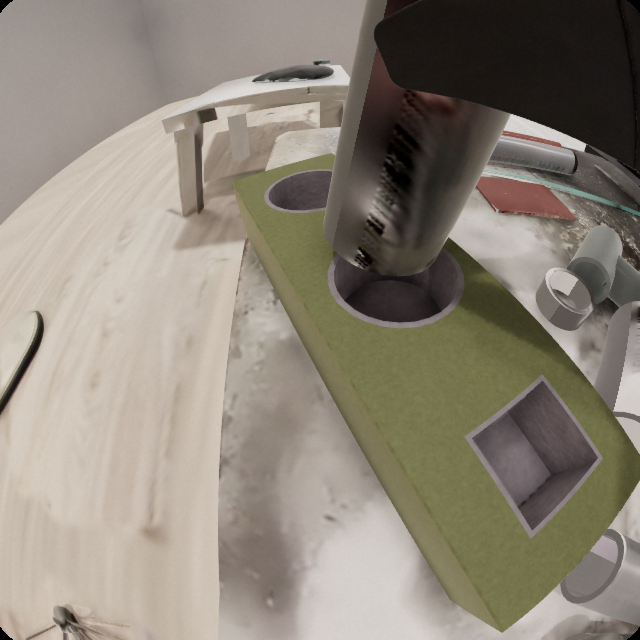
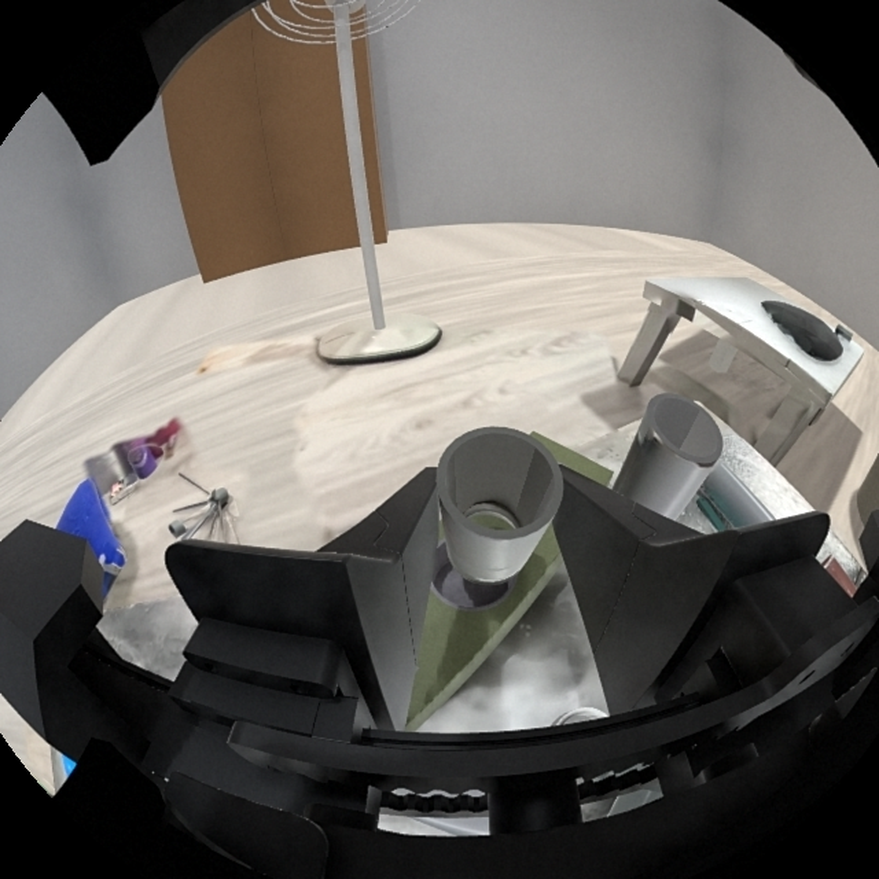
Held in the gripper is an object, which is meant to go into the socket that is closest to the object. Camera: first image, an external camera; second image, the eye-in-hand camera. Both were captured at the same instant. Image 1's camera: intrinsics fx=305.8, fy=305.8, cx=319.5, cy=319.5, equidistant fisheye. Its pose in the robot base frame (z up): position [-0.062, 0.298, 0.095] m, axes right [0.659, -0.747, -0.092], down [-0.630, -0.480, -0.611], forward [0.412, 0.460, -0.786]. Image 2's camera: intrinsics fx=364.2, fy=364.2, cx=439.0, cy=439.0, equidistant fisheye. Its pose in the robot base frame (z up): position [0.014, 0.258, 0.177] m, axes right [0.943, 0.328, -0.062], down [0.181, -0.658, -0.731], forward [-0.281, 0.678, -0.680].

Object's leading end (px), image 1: (382, 232)
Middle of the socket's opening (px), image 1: (397, 272)
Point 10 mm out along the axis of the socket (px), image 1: (400, 244)
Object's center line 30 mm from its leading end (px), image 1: (416, 137)
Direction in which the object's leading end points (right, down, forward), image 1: [-0.13, 0.53, 0.84]
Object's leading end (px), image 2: (487, 546)
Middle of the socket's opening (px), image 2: (471, 569)
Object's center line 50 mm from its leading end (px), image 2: (496, 497)
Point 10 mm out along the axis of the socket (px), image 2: (471, 558)
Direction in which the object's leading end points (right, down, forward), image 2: [0.06, 0.55, 0.83]
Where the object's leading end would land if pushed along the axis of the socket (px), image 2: (486, 555)
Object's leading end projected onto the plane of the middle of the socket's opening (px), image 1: (381, 253)
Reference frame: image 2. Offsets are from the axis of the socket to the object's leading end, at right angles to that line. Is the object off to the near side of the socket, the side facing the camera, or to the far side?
far
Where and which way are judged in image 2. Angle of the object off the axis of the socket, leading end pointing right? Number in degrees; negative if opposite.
-1
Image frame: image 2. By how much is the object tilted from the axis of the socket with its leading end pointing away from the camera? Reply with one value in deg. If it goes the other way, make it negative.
14
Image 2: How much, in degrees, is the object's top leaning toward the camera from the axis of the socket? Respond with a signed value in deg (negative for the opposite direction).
14
